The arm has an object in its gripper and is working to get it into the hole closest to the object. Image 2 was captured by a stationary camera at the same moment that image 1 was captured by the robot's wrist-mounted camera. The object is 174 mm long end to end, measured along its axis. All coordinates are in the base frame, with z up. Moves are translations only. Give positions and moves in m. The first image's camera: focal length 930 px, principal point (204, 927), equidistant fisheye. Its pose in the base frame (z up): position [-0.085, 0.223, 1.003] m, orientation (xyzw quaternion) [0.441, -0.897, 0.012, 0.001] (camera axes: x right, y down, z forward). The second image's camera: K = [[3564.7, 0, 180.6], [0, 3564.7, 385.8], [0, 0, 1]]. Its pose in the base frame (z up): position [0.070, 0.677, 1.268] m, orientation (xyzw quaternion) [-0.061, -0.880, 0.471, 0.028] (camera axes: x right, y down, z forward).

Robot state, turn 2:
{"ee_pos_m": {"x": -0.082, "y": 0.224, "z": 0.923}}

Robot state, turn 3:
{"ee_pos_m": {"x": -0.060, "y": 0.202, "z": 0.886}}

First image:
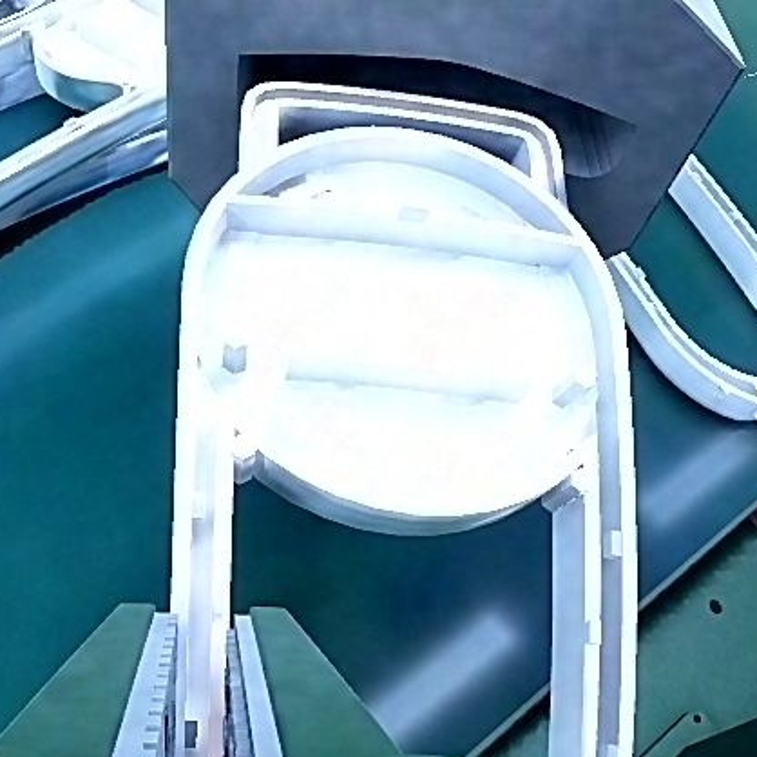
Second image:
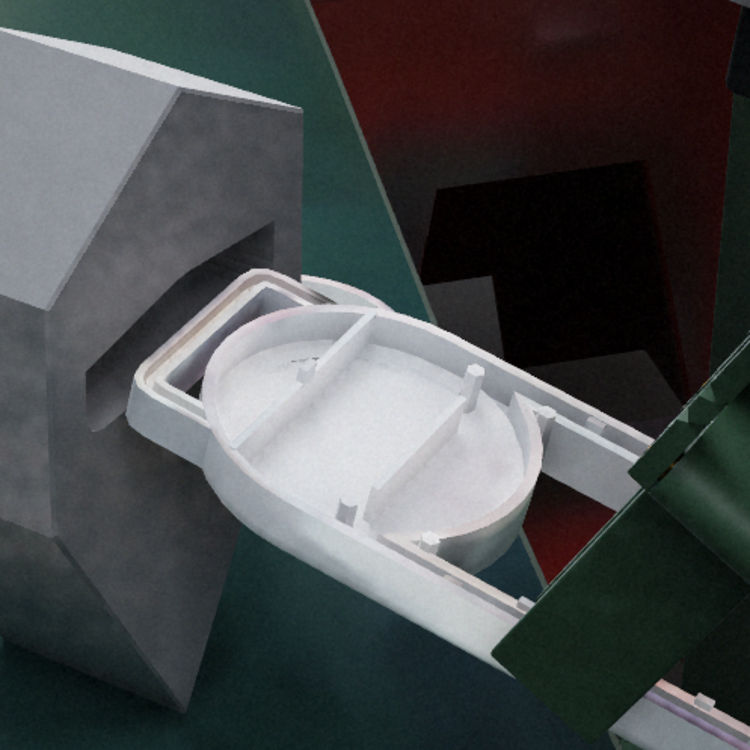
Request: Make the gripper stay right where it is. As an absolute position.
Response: {"x": -0.060, "y": 0.202, "z": 0.886}
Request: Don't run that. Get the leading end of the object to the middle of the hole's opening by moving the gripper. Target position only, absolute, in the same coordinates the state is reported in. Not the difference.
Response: {"x": -0.061, "y": 0.193, "z": 0.885}
